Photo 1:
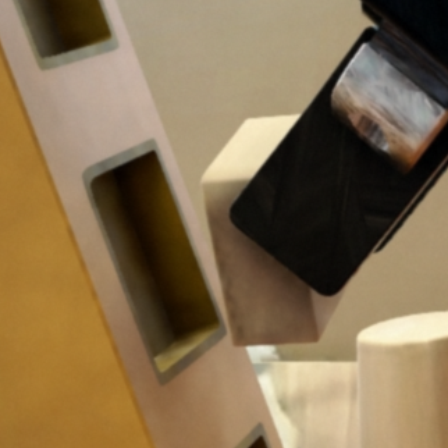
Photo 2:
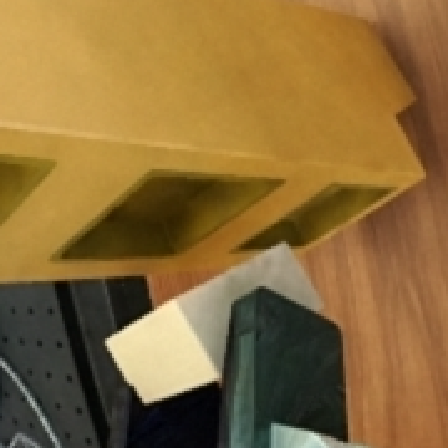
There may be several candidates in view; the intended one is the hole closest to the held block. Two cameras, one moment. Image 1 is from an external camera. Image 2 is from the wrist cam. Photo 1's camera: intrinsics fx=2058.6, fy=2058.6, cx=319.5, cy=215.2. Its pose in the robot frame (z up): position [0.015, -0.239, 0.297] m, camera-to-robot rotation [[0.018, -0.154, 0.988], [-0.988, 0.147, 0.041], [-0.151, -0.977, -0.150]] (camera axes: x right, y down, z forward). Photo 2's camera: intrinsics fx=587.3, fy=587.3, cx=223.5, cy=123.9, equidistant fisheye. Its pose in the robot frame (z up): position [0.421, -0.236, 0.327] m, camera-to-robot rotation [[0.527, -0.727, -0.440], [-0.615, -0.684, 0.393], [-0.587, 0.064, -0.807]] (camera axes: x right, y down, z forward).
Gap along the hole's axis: 15.0 mm

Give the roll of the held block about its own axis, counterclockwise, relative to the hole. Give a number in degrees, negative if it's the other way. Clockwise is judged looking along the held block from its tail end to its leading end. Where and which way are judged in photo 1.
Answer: 10.9
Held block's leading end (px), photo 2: [191, 293]
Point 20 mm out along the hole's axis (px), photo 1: [265, 219]

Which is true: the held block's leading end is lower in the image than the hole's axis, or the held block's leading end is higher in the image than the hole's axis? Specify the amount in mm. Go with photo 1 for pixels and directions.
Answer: 0.2 mm lower

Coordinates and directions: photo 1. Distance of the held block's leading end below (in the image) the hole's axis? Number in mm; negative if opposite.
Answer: 0.2
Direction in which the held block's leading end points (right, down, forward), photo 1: [-0.96, 0.08, 0.26]
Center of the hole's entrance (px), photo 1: [157, 257]
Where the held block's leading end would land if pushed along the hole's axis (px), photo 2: [166, 223]

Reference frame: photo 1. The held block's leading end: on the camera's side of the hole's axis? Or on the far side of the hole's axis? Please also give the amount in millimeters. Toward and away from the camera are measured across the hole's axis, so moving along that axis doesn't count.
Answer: 0.2 mm to the camera's side
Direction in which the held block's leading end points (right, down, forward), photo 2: [-0.49, -0.83, 0.26]
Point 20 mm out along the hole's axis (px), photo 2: [200, 317]
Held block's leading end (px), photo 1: [238, 230]
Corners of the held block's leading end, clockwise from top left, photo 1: [244, 117], [275, 277], [231, 349], [196, 178]
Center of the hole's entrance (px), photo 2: [166, 222]

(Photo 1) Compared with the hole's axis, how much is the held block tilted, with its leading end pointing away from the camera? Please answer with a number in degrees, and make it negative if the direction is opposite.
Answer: -1.1

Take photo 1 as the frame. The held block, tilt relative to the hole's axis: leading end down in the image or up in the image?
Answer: Up

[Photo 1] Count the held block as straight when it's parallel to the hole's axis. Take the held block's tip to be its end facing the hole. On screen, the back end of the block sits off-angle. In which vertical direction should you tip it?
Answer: Up
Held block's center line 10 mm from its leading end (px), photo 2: [217, 339]
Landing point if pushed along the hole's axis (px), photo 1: [157, 258]
